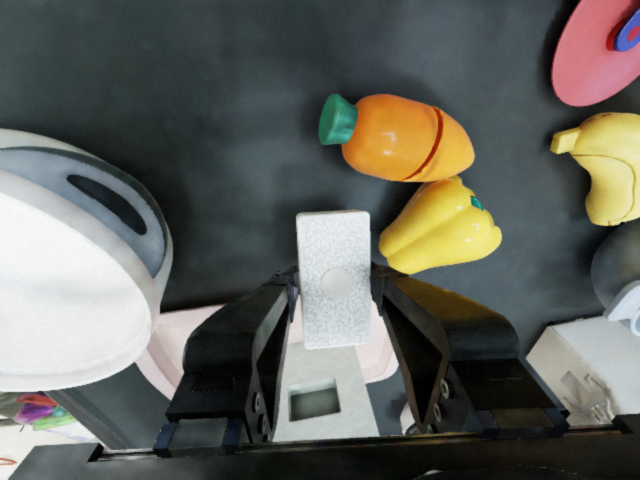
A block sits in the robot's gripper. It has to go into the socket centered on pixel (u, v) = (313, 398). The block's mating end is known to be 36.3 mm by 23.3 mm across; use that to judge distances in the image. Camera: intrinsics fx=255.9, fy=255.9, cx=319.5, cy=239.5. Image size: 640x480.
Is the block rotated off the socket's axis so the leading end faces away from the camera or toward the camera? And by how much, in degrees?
toward, 26.4 degrees

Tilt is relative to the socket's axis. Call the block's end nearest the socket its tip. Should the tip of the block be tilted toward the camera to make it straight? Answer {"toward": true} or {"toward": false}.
{"toward": false}

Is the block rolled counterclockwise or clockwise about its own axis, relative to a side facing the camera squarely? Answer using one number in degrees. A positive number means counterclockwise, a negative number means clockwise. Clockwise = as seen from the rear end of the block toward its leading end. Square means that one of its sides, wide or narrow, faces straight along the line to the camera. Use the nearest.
8.9

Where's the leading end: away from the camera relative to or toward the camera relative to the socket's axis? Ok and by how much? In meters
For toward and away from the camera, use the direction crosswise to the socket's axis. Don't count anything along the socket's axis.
0.000 m

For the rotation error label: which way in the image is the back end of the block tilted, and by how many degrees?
Right, 3.8°

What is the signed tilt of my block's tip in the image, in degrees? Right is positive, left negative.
-3.8°

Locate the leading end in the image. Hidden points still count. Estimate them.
x=335, y=336

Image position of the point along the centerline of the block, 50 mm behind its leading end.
x=331, y=251

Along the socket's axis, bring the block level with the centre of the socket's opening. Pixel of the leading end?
x=338, y=394
